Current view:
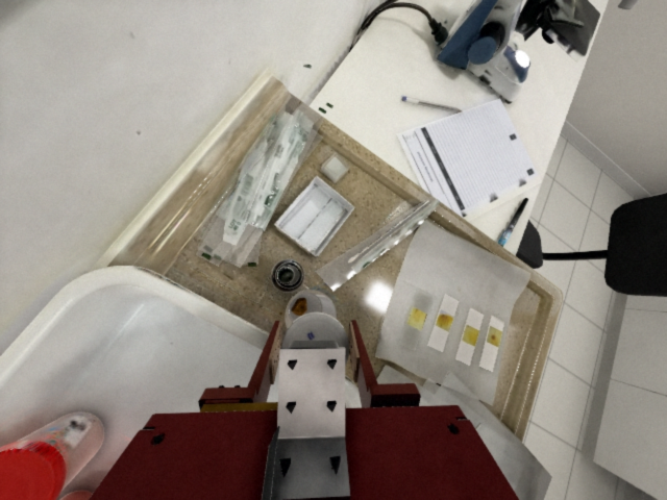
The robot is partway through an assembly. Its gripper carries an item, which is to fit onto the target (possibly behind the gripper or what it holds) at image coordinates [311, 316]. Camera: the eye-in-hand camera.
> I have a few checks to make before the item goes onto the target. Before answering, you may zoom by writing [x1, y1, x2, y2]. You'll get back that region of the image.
[200, 250, 380, 430]
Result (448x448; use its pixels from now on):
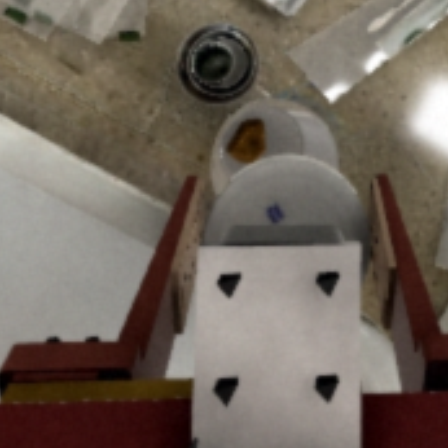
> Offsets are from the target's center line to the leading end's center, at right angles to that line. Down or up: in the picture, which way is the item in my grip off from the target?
down
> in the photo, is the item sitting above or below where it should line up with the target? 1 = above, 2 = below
2
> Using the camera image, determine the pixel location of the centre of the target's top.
(276, 165)
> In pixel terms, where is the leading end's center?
(287, 238)
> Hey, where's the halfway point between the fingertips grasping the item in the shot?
(287, 206)
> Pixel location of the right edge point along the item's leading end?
(368, 236)
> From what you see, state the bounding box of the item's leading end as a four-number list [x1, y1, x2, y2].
[205, 154, 368, 325]
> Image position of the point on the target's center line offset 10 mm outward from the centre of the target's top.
(280, 169)
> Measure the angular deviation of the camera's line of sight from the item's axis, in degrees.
16
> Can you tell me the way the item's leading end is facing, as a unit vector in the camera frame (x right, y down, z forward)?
[-0.06, 0.12, 0.99]
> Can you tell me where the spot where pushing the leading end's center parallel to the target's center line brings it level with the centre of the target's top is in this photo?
(275, 215)
